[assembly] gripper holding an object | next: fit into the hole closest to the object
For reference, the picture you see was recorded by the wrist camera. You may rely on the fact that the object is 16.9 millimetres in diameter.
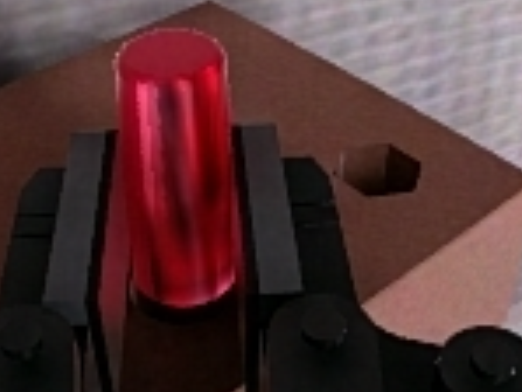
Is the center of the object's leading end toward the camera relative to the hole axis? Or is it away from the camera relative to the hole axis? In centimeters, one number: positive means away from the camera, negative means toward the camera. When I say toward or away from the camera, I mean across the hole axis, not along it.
0.23
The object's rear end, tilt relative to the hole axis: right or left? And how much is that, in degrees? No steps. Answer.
0 degrees
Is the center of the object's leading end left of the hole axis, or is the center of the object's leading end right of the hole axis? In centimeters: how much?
right, 0.03 cm
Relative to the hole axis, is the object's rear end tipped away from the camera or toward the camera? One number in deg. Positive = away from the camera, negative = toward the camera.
0
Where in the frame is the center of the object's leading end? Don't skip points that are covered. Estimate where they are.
[185, 269]
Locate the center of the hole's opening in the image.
[184, 284]
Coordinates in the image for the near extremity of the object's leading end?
[187, 307]
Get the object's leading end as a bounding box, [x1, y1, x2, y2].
[133, 235, 236, 306]
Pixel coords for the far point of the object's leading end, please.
[182, 235]
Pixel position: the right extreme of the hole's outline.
[239, 280]
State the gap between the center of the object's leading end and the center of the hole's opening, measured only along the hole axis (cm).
0.12 cm
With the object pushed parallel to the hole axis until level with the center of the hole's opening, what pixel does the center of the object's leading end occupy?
[185, 274]
